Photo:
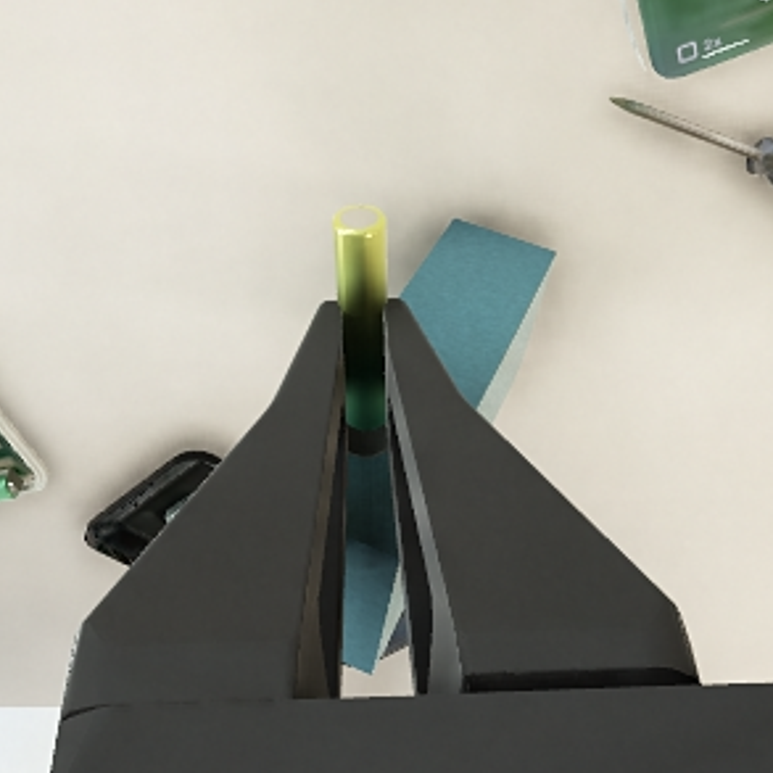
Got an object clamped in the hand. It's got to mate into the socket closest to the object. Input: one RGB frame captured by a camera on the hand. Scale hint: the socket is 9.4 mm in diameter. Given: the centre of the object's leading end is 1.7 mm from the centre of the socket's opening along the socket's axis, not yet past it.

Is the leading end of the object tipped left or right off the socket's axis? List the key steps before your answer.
Leading end at (366, 419)
30 mm back along its center line: (361, 281)
If it were straight, that would be at (388, 284)
The difference has a component of 27.3 px left
At about 6.59 px/mm, that's 27.3 / 6.59 = 4.1 mm
Its back end leans asin(4.1 / 30) = 8° that way, so its leading end points right
Final answer: Right
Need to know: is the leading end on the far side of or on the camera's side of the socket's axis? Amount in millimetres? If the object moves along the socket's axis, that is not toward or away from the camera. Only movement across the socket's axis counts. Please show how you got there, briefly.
Leading end at (366, 419), socket at (363, 435)
Gap along the axis ≈ 1.7 mm
Pushed straight in, it lands at (365, 425)
Its miss has a component of 9.5 px away from the camera
Scale that way ≈ 4.16 px/mm
Offset = 9.5 / 4.16 = 2.3 mm
Final answer: 2.3 mm to the far side
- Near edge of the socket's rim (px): (359, 455)
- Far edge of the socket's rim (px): (366, 415)
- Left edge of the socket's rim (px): (336, 430)
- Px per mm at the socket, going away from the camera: 4.2
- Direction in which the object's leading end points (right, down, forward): [0.03, 0.72, 0.70]
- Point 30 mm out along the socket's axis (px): (384, 302)
